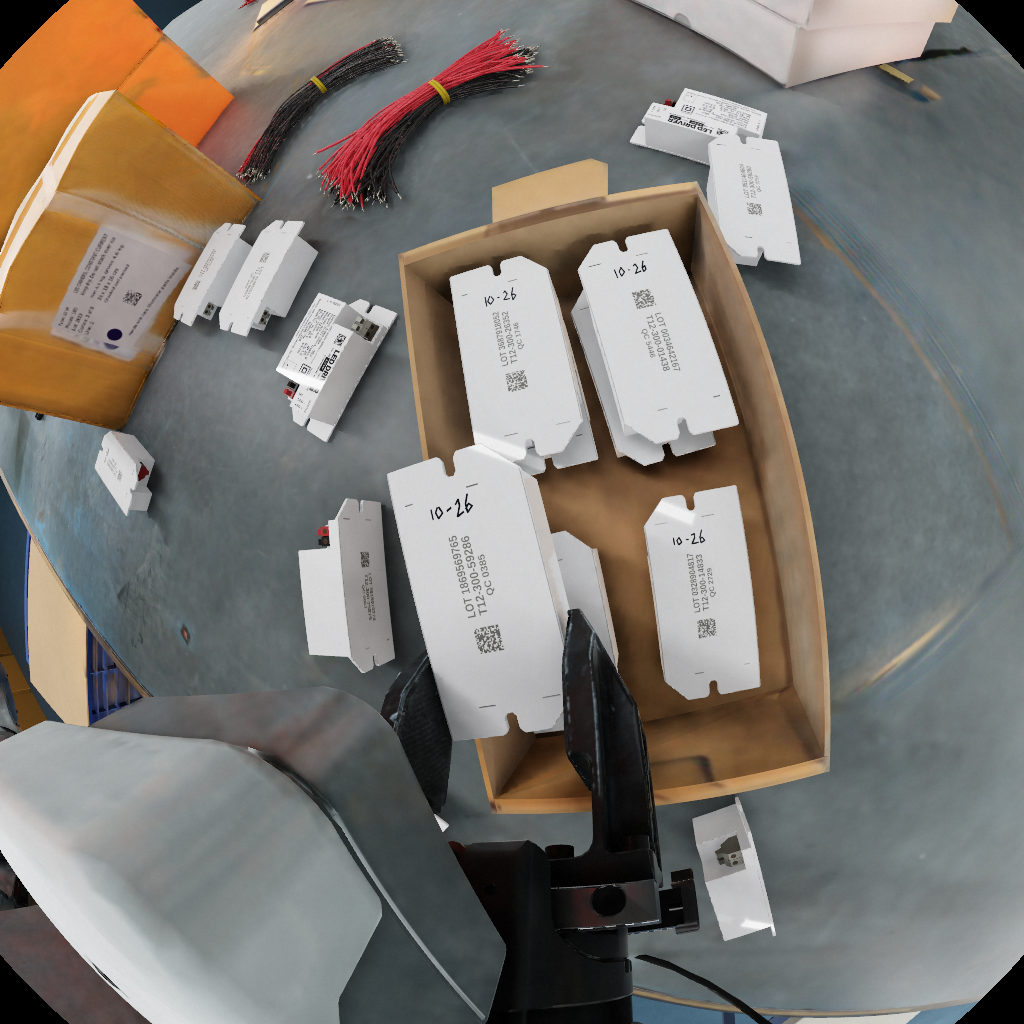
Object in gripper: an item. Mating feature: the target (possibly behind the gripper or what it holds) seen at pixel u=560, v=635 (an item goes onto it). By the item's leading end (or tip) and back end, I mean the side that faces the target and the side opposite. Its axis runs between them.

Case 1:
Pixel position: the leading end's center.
x=502, y=586
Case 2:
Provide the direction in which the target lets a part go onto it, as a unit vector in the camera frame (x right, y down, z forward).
[0.25, 0.04, 0.97]
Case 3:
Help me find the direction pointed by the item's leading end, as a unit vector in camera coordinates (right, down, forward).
[0.24, 0.05, 0.97]
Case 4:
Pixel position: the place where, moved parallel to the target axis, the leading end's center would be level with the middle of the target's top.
x=527, y=576
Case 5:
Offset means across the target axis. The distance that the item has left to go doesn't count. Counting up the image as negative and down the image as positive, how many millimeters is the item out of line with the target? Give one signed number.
-24.2 mm
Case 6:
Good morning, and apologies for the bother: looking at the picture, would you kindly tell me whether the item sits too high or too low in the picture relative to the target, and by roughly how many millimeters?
Too high, by 24.2 mm
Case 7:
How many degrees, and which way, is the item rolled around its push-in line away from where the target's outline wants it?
2° counterclockwise.
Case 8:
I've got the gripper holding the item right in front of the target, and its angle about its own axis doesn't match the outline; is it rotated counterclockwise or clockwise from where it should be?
It's rotated 2° counterclockwise from where it should be.
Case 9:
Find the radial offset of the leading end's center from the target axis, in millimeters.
27.8 mm
